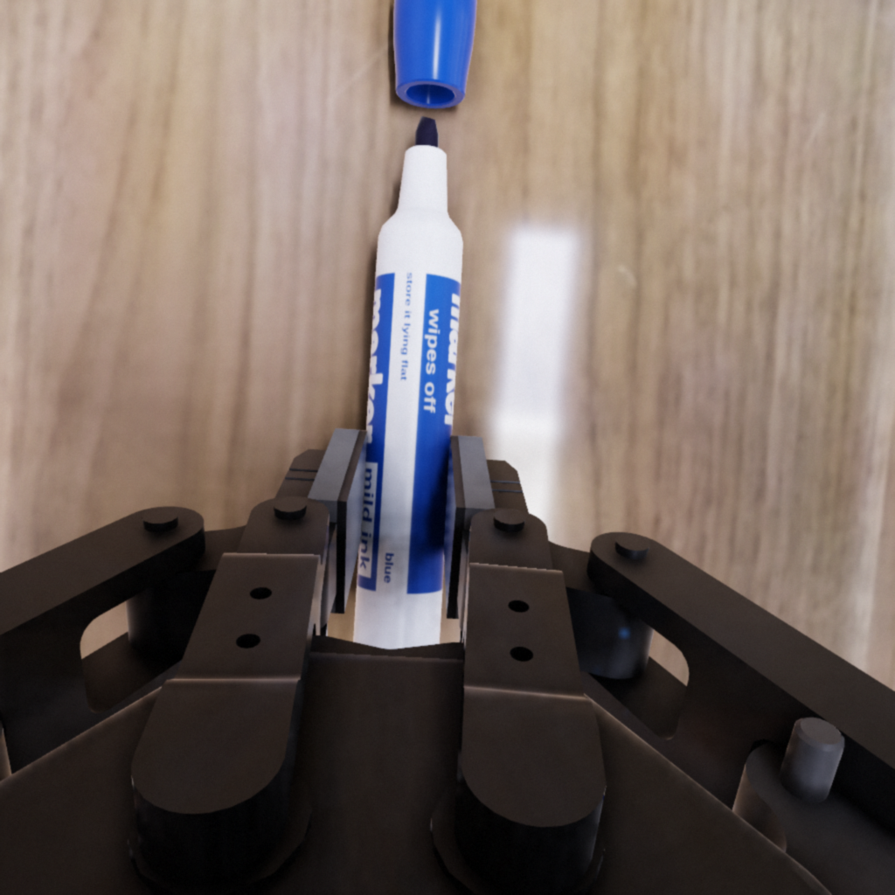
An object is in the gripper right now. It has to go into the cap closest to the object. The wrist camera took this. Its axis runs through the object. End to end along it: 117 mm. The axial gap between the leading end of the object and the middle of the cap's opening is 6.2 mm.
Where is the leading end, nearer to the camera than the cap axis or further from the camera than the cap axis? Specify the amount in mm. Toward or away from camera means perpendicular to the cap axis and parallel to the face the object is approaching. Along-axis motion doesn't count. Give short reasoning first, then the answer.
Leading end at [425, 113], cap at [430, 95]
Gap along the axis ≈ 6.2 mm
Pushed straight in, it lands at [427, 84]
Its miss has a component of 11.1 px nearer to the camera
Scale that way ≈ 1.92 px/mm
Offset = 11.1 / 1.92 = 5.8 mm
So: nearer, 5.8 mm
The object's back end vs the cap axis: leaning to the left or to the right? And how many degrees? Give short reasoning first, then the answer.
Leading end at [425, 113]
50 mm back along its center line: [411, 347]
If it were straight, that would be at [412, 349]
The difference has a component of 1.0 px to the left
At about 4.66 px/mm, that's 1.0 / 4.66 = 0.2 mm
Its back end leans asin(0.2 / 50) = 0° that way
So: 0 deg
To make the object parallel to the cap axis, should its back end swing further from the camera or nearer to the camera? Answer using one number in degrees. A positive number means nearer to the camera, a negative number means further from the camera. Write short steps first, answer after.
If it were straight, the object would be seen about 69° from end-on
It's seen about 66° from end-on
Its back end leans 69 - 66 = 3° nearer to the camera, so its leading end points further from the camera
So: -3
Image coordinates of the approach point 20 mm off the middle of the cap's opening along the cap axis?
[425, 187]
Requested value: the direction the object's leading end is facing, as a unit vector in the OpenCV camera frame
[0.06, -1.00, 0.01]
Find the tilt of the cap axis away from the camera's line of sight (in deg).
68 deg
